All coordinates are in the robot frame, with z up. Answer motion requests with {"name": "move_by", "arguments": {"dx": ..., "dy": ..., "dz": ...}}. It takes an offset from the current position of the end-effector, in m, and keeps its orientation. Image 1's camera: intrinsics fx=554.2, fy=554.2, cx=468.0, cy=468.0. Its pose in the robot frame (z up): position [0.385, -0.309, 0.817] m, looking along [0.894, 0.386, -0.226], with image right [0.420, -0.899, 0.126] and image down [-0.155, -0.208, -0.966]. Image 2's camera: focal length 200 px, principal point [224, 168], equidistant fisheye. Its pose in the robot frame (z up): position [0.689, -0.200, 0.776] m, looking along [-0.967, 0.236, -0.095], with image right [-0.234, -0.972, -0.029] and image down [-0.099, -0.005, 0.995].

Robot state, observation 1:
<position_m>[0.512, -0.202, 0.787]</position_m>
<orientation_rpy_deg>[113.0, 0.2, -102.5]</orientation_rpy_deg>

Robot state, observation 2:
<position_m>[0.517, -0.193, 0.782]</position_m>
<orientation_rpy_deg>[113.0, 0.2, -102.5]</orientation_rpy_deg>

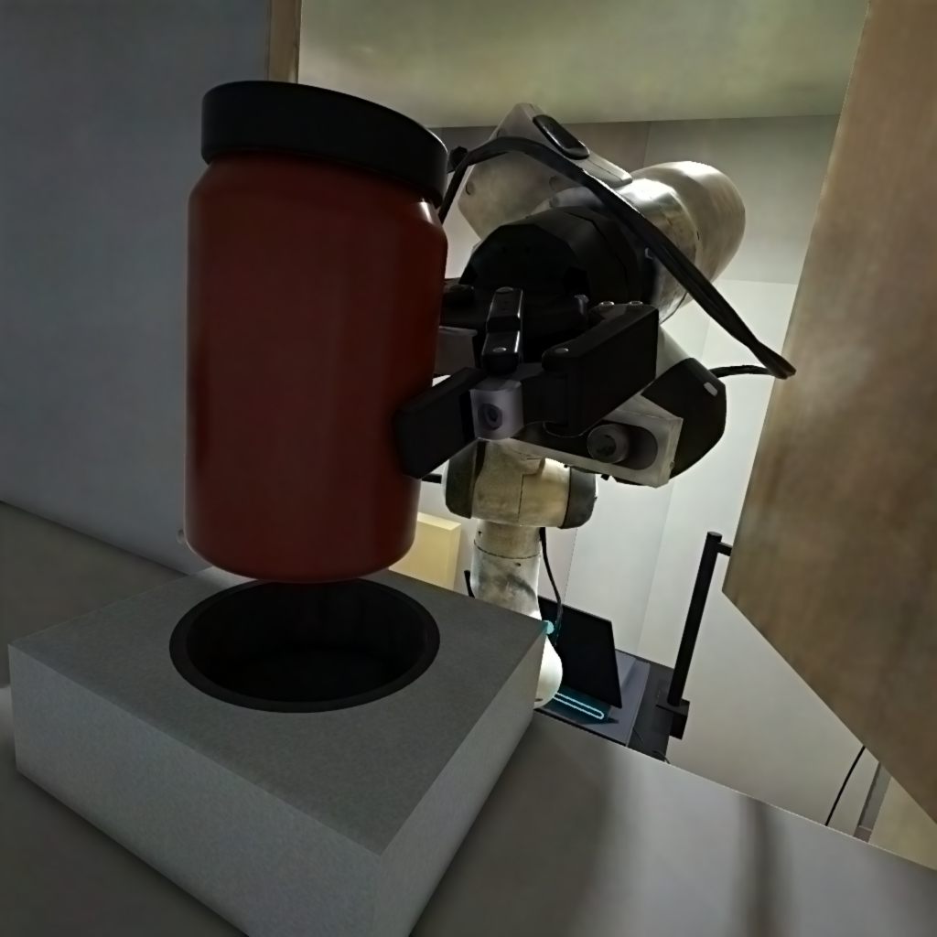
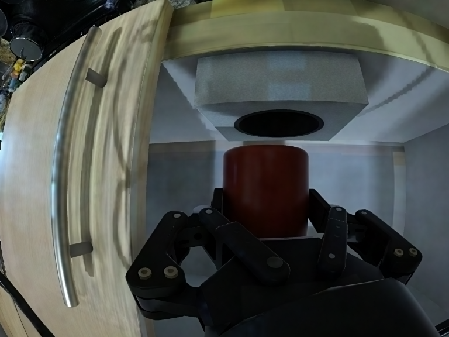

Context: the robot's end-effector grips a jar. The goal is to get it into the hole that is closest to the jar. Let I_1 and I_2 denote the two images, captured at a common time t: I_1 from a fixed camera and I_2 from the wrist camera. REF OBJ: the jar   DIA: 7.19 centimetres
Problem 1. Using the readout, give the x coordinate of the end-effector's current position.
0.517

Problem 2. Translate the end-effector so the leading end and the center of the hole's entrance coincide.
{"name": "move_by", "arguments": {"dx": -0.008, "dy": -0.012, "dz": -0.025}}
